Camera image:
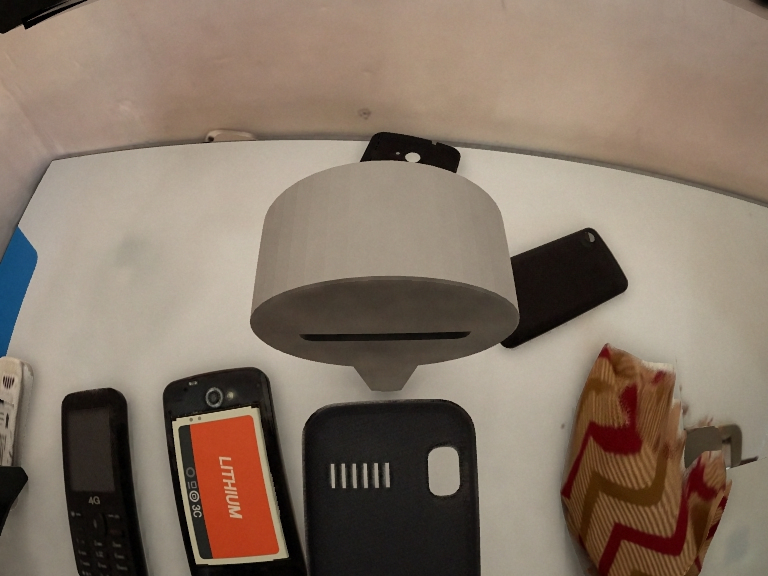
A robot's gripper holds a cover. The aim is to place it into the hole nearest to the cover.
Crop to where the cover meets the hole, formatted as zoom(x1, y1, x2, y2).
zoom(210, 216, 570, 576)
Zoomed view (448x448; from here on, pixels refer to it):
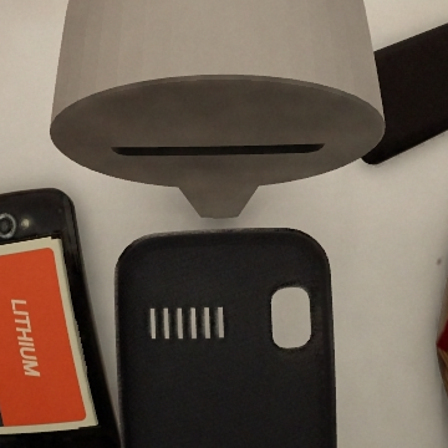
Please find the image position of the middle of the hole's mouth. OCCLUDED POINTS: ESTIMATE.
(217,150)
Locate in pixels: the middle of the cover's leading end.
(220,229)
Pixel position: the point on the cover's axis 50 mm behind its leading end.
(228,423)
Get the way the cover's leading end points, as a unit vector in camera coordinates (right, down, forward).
[-0.04, -0.94, 0.34]
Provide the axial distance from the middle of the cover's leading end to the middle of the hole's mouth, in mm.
20 mm
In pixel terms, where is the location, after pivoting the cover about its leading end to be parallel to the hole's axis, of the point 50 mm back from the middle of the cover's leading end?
(223,427)
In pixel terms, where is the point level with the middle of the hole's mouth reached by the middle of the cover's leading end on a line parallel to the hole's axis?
(219,153)
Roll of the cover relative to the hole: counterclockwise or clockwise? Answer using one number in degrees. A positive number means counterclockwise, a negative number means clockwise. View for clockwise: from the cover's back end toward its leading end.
1
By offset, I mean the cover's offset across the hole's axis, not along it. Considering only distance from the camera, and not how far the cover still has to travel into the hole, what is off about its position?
It is too far from the camera
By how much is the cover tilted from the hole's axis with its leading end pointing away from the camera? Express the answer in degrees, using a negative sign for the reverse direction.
-5
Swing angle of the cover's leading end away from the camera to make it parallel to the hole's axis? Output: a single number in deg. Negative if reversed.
5
